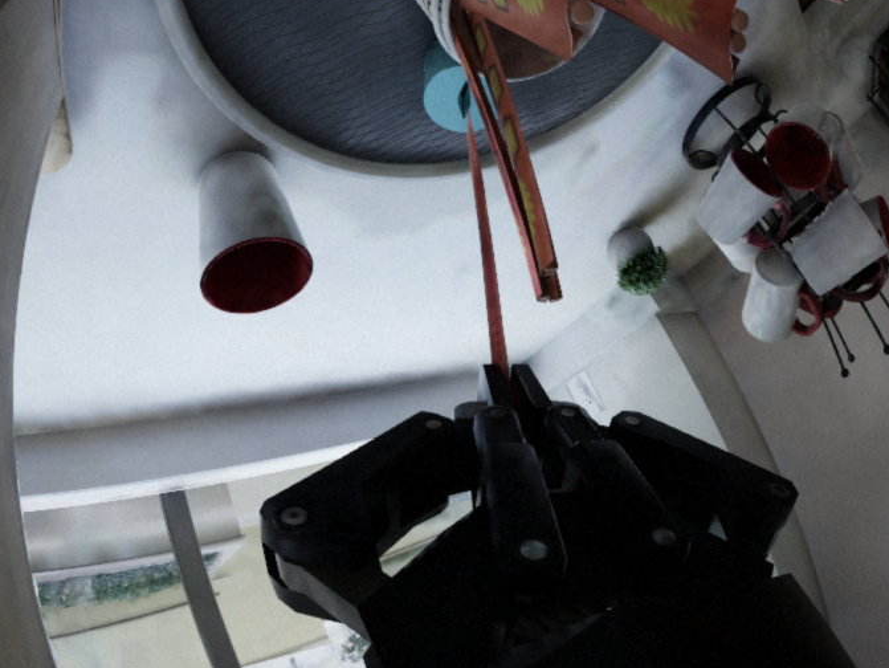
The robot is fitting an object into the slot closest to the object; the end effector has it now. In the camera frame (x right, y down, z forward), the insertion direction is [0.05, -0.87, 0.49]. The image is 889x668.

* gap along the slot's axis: 7.2 mm
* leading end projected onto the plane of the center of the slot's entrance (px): (467, 119)
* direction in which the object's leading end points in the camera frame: [0.01, -0.84, 0.55]
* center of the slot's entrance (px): (464, 100)

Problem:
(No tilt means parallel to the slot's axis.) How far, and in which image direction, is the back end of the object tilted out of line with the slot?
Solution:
3° to the right

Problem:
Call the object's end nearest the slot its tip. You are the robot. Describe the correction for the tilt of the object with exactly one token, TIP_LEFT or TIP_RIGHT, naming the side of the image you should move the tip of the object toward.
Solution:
TIP_RIGHT
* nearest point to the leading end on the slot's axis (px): (464, 105)

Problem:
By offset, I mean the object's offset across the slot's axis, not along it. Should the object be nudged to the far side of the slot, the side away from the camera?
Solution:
No

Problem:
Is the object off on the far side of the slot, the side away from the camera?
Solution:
Yes

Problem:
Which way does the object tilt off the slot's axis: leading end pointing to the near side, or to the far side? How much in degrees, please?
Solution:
3° to the far side
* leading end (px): (467, 124)
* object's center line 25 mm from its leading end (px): (470, 143)
